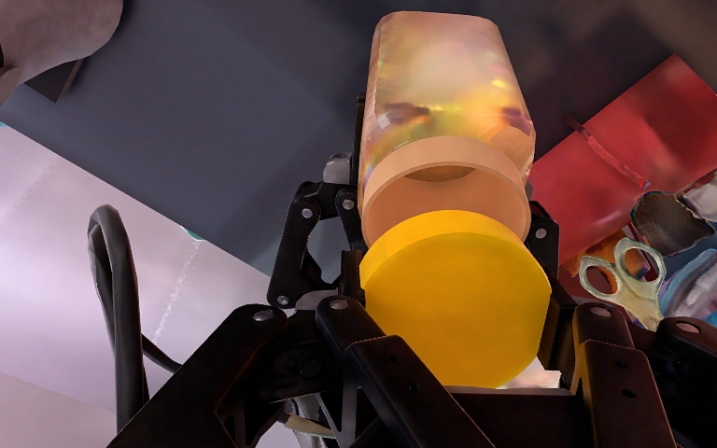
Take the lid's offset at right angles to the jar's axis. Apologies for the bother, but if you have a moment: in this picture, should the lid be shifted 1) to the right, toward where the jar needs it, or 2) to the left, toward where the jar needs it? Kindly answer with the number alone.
1
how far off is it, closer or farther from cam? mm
farther, 14.7 mm
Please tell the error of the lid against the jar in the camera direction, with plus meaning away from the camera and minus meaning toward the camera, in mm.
+14.7 mm
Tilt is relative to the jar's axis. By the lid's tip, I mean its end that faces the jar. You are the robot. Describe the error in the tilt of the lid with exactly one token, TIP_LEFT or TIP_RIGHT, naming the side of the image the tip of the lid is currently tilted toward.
TIP_LEFT
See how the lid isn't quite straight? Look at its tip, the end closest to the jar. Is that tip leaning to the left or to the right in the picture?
Left
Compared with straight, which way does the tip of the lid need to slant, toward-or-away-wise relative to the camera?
Toward the camera
